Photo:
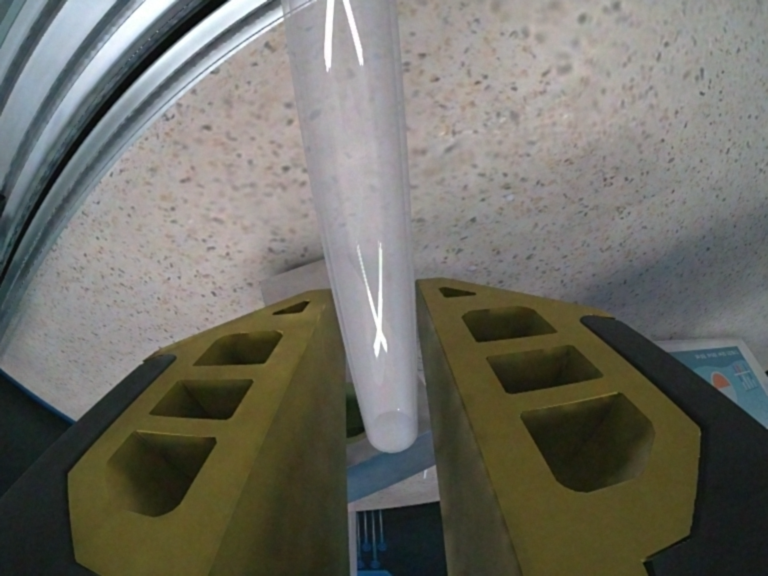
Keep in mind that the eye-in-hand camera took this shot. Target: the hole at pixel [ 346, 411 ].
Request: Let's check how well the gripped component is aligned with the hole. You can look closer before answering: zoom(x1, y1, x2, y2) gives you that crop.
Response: zoom(230, 230, 510, 510)
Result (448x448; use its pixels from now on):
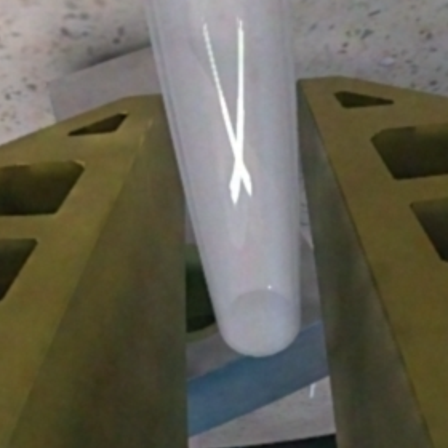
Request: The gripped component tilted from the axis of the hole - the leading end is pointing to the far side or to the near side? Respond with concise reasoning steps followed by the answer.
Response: If it were straight, the gripped component would be seen about 22° from end-on
It's seen about 29° from end-on
Its back end leans 29 - 22 = 7° to the far side, so its leading end points to the near side
So: Near side
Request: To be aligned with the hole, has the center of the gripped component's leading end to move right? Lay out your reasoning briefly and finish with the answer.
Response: Leading end at (259, 320), hole at (186, 291)
Gap along the axis ≈ 5.0 mm
Pushed straight in, it lands at (260, 330)
Its miss has a component of 63.4 px right
Scale that way ≈ 5.35 px/mm
Offset = 63.4 / 5.35 = 11.9 mm
So: No
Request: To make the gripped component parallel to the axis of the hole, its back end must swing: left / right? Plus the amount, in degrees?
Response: 0 deg
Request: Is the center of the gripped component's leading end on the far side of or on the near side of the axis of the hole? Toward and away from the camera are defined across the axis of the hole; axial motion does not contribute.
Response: Near side
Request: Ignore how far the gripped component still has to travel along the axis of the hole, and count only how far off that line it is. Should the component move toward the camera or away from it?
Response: away
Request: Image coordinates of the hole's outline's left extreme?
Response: (142, 299)
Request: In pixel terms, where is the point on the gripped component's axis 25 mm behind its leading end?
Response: (248, 235)
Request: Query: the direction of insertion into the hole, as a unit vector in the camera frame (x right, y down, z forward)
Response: [0.05, 0.71, 0.71]
